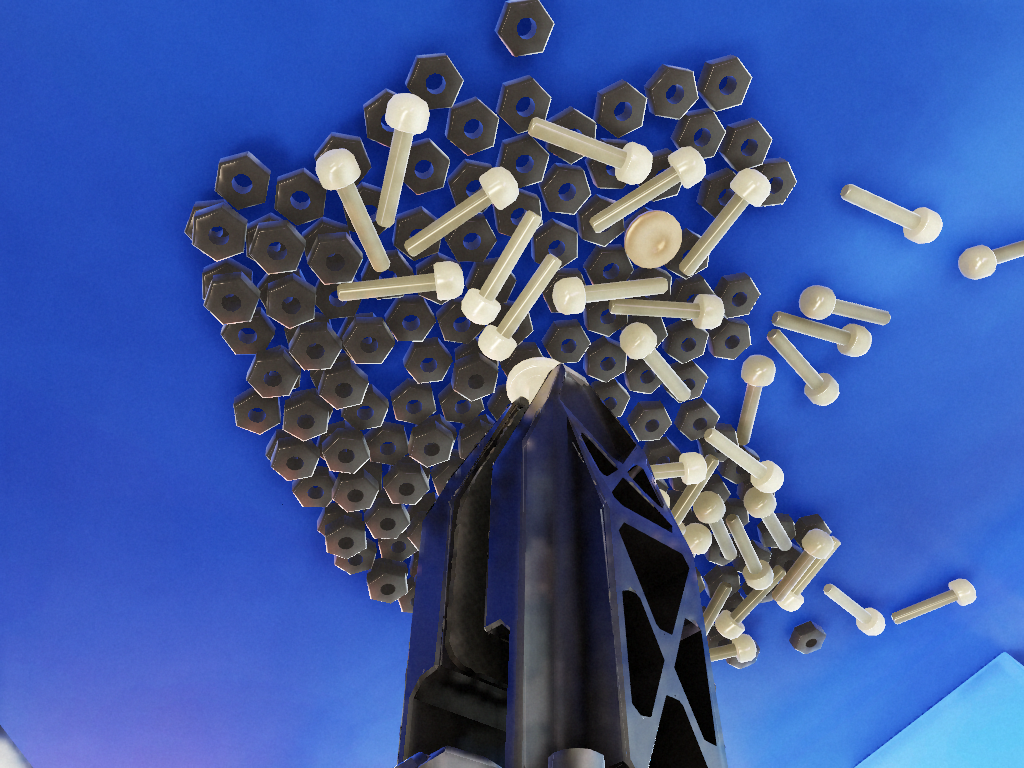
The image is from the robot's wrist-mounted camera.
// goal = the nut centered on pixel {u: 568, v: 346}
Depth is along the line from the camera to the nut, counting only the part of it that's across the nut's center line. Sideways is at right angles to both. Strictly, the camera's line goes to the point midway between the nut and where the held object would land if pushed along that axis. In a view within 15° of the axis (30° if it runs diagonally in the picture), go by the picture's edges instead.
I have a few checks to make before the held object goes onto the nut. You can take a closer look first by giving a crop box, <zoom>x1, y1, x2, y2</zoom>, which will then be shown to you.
<zoom>430, 250, 650, 470</zoom>
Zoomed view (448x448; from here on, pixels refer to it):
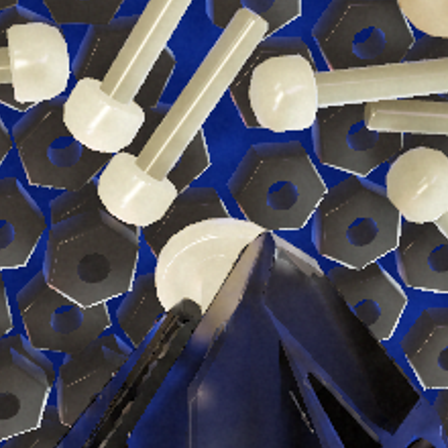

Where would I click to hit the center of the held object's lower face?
(224, 272)

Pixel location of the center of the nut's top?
(282, 195)

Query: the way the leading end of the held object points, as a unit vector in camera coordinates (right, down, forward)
[0.04, -0.64, 0.77]

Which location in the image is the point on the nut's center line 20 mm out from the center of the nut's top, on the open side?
(346, 310)

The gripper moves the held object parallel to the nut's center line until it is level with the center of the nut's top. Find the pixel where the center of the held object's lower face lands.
(206, 232)

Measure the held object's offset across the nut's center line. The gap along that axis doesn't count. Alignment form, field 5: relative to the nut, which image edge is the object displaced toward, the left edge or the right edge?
Left edge

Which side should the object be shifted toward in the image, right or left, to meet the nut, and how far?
Right, 7.4 mm

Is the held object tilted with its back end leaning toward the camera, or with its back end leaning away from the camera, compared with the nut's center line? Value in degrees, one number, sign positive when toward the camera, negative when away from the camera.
-4
